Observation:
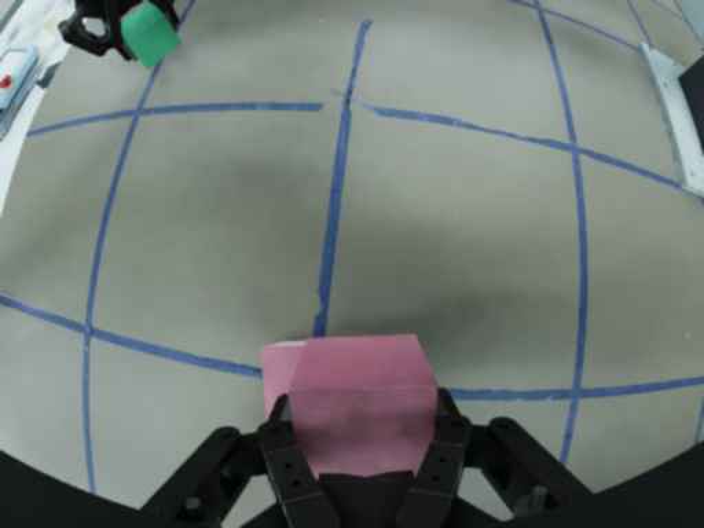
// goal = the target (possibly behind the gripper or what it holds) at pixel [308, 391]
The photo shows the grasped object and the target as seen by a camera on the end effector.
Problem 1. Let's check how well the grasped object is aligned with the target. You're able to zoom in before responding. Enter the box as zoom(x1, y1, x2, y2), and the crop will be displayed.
zoom(190, 210, 500, 520)
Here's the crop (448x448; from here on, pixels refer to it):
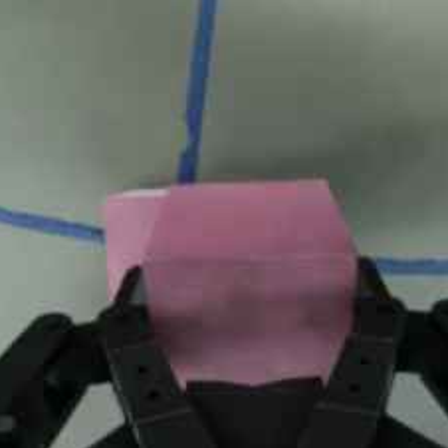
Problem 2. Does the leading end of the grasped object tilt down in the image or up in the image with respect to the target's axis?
Up
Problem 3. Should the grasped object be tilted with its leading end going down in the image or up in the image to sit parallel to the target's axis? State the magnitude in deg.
Down, 18.0°
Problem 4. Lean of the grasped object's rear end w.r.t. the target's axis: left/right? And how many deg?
Right, 0.1°
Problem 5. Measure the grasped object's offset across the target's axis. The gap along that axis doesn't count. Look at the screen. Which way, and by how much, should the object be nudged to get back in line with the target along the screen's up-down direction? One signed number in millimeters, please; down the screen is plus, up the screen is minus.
+10 mm
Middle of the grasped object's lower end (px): (249, 249)
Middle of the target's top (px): (171, 262)
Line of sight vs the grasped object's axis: 28.6°
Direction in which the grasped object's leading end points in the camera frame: [0.01, -0.15, 0.99]
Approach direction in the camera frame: [0.01, 0.16, 0.99]
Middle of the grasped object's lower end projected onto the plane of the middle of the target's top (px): (248, 241)
